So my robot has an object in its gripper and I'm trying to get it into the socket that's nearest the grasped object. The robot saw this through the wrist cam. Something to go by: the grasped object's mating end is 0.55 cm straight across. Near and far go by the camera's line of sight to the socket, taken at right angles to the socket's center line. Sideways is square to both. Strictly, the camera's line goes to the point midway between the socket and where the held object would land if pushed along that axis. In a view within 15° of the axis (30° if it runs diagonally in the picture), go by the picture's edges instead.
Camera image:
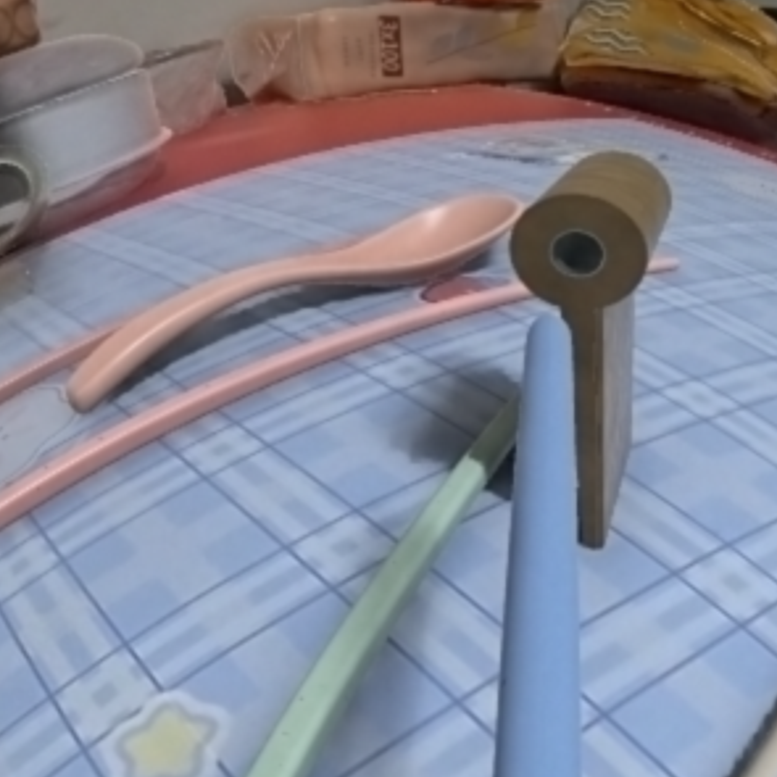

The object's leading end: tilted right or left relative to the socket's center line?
Left

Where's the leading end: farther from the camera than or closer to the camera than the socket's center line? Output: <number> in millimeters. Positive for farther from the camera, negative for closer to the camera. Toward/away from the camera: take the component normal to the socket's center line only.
1.7
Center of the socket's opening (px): [577, 253]
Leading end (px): [549, 319]
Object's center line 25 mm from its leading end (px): [546, 418]
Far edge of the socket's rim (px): [565, 272]
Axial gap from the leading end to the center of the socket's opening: 22.9 mm
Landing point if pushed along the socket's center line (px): [581, 267]
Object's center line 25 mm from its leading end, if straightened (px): [499, 408]
